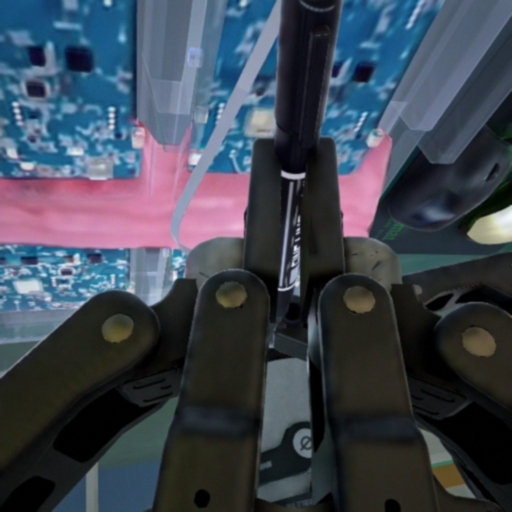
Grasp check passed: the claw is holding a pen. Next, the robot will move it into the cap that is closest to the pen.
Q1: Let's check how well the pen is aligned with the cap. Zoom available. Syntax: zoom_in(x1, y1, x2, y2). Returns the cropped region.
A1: zoom_in(220, 250, 320, 350)
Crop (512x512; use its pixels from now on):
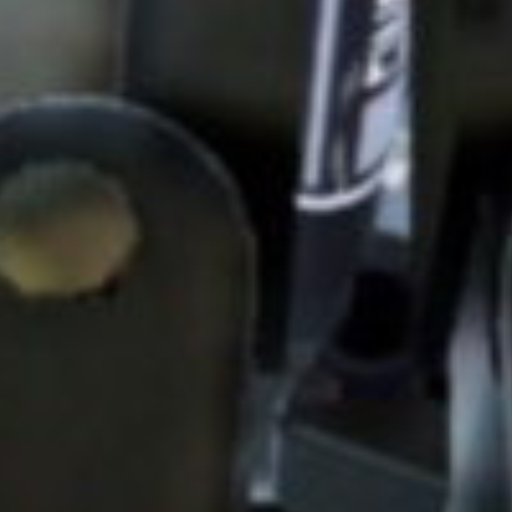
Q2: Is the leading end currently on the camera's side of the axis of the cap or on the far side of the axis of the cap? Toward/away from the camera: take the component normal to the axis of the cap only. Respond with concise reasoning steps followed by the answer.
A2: Leading end at (290, 375), cap at (370, 314)
Gap along the axis ≈ 0.2 mm
Pushed straight in, it lands at (290, 376)
Its miss has a component of 71.4 px towards the camera
Scale that way ≈ 11.47 px/mm
Offset = 71.4 / 11.47 = 6.2 mm
Final answer: Camera's side
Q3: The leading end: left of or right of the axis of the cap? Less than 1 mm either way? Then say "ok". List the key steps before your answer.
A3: Leading end at (290, 375), cap at (370, 314)
Gap along the axis ≈ 0.2 mm
Pushed straight in, it lands at (290, 376)
Its miss has a component of 71.9 px left
Scale that way ≈ 12.42 px/mm
Offset = 71.9 / 12.42 = 5.8 mm
Final answer: Left
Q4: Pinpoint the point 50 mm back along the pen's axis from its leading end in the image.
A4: (325, 62)
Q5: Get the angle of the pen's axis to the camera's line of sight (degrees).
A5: 23 degrees
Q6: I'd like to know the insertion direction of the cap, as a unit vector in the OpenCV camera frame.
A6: [0.01, 0.51, 0.86]
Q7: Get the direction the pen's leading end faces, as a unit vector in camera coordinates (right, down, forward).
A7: [0.00, 0.51, 0.86]
